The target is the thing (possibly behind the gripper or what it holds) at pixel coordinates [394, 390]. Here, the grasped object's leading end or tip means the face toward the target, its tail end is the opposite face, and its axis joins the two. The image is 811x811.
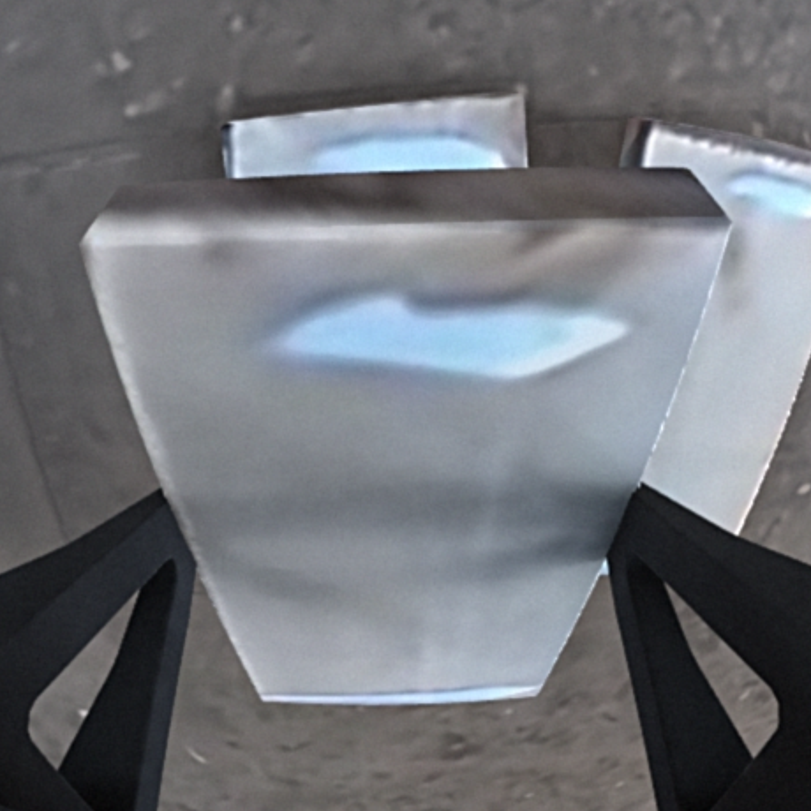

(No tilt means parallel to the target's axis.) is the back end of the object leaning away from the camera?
yes
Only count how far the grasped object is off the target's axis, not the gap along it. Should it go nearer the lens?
No
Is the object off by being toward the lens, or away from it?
Toward the lens, 2 mm.
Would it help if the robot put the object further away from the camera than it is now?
Yes
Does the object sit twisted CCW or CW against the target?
It sits twisted 5° CW.
